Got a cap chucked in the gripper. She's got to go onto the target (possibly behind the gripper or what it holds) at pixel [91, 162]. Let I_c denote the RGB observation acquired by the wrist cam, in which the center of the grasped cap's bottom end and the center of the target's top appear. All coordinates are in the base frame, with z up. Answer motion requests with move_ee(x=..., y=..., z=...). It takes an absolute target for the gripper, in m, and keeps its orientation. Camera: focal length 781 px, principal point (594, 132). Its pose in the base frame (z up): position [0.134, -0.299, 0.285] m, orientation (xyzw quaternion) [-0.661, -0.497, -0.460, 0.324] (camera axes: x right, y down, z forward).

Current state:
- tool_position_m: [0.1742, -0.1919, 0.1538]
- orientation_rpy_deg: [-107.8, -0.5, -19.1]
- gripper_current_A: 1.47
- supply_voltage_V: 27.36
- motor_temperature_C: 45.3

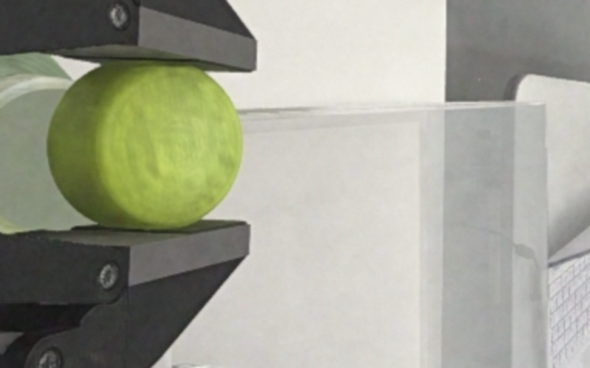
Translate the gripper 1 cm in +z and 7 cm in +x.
move_ee(x=0.2442, y=-0.1919, z=0.1638)
